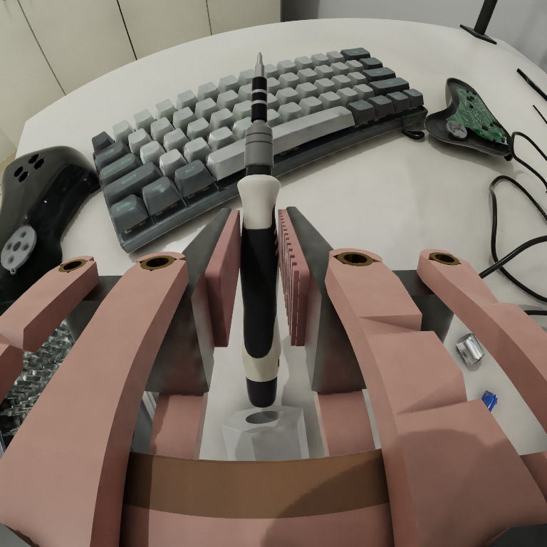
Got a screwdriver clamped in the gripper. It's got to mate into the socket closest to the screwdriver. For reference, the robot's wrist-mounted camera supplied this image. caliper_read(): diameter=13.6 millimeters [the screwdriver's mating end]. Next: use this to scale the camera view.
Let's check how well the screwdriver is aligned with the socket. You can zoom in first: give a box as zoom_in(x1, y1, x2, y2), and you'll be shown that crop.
zoom_in(160, 280, 330, 450)
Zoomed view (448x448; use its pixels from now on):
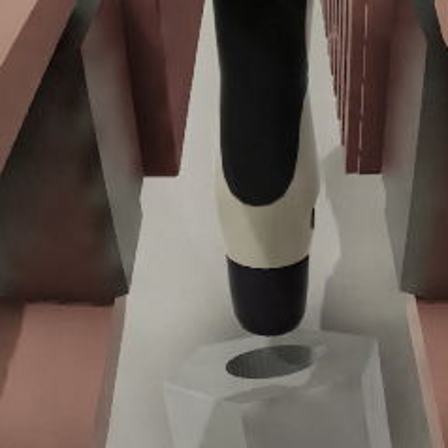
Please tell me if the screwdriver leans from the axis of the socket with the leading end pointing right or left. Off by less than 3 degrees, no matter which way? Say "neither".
left
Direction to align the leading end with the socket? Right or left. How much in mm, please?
left, 0.5 mm
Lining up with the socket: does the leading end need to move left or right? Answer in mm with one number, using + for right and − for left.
-0.5
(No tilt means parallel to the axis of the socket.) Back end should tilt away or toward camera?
away
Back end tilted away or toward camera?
toward
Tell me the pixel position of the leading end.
(269, 326)
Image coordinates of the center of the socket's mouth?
(272, 361)
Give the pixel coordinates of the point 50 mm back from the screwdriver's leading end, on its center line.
(263, 33)
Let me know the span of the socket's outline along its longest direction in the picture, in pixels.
95 px
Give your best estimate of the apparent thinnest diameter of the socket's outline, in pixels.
31 px
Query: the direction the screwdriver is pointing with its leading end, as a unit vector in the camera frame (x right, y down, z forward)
[0.01, 0.99, 0.11]
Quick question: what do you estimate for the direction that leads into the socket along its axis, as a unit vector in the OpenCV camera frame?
[0.14, 0.98, -0.16]
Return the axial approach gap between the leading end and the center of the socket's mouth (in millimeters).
5.7 mm
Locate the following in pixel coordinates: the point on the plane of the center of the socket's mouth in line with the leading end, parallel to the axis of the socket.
(274, 357)
